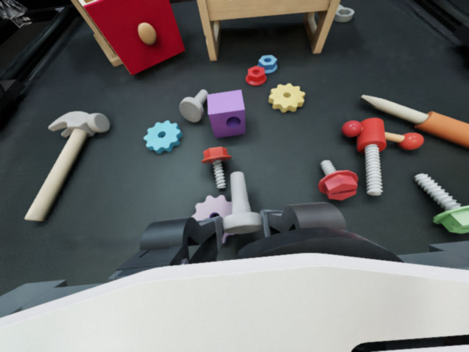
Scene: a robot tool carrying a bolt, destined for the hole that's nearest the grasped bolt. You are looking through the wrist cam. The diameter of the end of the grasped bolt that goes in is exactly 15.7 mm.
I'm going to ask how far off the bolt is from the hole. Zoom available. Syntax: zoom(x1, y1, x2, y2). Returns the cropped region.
zoom(130, 80, 300, 250)
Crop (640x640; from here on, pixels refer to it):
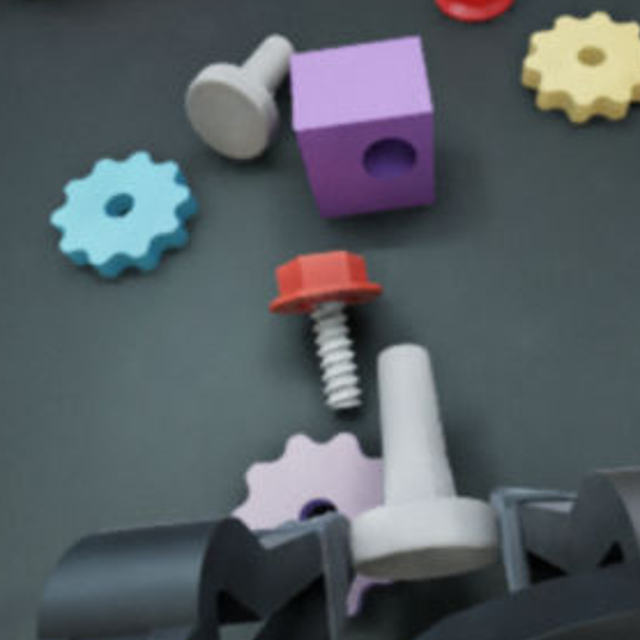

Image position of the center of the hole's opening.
[389, 159]

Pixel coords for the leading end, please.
[403, 358]

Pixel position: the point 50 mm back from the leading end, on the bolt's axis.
[424, 542]

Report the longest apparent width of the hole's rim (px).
55 px

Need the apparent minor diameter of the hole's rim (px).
40 px

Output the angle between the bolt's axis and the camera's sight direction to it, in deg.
58°

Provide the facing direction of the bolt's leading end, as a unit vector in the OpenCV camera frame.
[-0.09, -0.85, 0.52]

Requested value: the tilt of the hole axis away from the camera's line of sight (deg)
46°

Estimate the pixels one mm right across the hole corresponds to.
3.0

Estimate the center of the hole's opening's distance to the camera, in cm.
20.3 cm

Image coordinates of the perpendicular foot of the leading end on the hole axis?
[416, 362]

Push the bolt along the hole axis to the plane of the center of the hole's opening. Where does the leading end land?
[377, 151]

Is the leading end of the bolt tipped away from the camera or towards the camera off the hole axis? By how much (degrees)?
away, 7°

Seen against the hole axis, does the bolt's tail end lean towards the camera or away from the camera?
towards

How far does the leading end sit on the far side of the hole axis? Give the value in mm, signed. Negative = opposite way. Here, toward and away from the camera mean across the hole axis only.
-4

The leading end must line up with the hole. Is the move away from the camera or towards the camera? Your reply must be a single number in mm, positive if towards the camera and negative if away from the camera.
-4

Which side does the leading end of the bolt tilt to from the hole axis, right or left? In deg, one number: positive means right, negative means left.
0

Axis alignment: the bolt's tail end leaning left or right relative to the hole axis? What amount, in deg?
0°
